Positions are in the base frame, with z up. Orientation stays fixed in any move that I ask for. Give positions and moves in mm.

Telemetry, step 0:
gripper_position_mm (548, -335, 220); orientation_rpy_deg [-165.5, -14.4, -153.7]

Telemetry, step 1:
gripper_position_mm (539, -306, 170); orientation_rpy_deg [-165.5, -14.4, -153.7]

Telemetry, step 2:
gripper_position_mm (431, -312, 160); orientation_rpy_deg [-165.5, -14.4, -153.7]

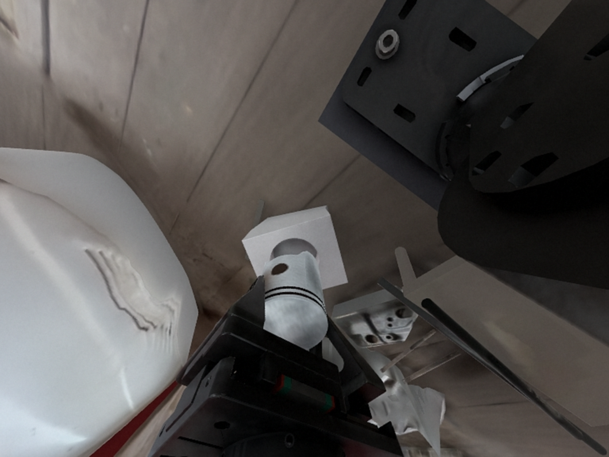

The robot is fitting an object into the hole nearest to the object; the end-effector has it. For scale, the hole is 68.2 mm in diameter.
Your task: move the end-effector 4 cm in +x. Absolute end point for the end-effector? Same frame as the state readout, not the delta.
(471, -312, 160)
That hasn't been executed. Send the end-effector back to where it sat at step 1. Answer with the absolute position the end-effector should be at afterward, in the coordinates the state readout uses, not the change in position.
(539, -306, 170)
